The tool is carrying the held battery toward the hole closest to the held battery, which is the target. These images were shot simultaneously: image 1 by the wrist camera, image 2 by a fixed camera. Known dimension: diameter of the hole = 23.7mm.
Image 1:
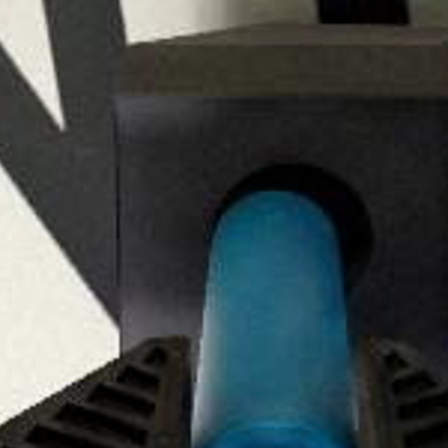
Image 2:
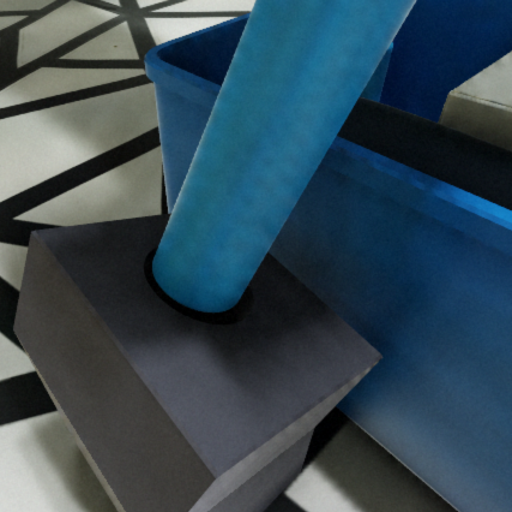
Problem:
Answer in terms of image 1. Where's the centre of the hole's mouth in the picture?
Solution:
(291, 241)
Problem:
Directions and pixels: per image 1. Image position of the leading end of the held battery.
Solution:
(274, 248)
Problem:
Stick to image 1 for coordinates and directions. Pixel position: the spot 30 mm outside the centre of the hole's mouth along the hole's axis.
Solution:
(298, 332)
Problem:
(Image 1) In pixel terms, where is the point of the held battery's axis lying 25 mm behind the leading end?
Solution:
(274, 324)
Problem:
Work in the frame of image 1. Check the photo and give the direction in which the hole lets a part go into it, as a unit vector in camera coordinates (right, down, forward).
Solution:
[0.00, -0.23, 0.97]
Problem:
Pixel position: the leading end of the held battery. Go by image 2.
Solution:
(195, 280)
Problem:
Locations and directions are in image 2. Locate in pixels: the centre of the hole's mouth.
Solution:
(200, 280)
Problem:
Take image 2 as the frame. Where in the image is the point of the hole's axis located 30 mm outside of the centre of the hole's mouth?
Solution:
(269, 144)
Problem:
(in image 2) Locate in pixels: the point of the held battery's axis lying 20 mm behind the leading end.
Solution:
(238, 193)
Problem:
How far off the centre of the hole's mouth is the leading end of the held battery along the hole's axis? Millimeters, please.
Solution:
1 mm
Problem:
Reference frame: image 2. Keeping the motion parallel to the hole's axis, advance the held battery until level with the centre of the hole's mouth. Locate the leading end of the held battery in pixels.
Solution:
(193, 285)
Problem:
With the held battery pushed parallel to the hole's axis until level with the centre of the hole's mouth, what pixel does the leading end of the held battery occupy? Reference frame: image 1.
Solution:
(274, 244)
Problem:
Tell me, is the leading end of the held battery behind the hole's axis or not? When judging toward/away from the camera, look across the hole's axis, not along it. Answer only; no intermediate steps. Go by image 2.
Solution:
No
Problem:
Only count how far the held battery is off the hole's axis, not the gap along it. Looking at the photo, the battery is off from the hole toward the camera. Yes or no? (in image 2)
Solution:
Yes
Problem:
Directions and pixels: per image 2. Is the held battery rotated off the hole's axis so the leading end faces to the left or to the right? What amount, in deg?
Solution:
0°
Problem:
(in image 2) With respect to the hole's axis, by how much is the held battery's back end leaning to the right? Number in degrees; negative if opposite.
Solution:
0
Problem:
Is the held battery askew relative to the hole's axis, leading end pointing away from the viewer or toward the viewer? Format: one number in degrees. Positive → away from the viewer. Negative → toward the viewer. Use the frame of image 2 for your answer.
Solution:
1
